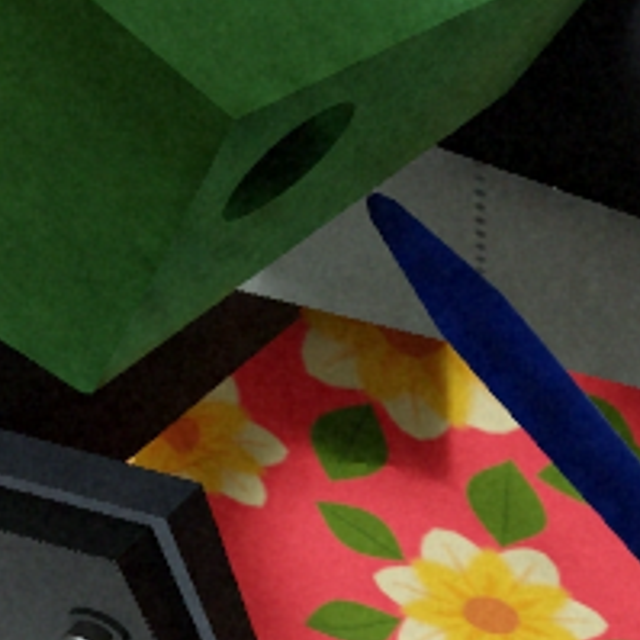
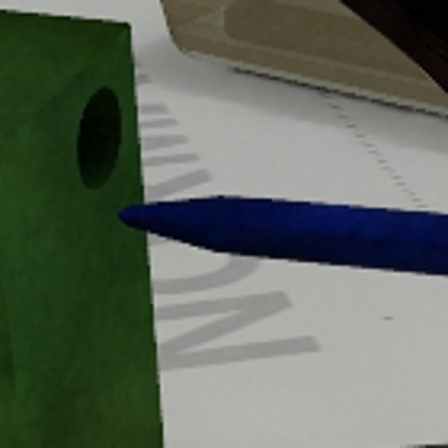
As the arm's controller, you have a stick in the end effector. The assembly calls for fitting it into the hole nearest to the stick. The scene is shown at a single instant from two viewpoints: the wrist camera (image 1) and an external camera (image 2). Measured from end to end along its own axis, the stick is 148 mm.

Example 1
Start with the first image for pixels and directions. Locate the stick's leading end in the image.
(371, 195)

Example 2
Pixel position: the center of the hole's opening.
(292, 160)

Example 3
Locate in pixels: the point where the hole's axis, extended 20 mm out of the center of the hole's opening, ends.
(513, 348)

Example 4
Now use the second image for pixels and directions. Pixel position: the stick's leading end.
(120, 215)

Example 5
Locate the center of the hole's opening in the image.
(99, 138)

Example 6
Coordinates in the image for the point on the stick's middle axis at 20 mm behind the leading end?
(281, 229)

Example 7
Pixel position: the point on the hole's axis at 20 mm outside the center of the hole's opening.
(269, 160)

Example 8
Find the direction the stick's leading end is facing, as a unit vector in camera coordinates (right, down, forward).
[-0.83, -0.09, 0.54]

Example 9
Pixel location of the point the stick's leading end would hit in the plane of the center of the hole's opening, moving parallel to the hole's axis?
(87, 210)

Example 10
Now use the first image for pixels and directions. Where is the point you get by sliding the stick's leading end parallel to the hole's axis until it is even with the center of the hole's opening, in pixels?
(329, 159)

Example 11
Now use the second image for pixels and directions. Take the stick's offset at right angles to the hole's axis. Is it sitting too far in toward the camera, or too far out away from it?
Too far in toward the camera

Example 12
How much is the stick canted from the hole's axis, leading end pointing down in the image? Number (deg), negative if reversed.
3

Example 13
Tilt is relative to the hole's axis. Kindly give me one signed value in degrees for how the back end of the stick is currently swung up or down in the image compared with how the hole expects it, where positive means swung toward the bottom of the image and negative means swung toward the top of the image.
-3°

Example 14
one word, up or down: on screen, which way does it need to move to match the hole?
up

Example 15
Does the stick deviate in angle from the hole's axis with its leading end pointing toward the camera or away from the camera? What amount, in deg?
9° away

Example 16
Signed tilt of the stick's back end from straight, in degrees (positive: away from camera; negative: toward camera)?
-9°

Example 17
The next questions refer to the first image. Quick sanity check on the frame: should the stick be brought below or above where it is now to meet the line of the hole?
Below

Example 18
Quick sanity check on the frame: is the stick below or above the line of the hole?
Above
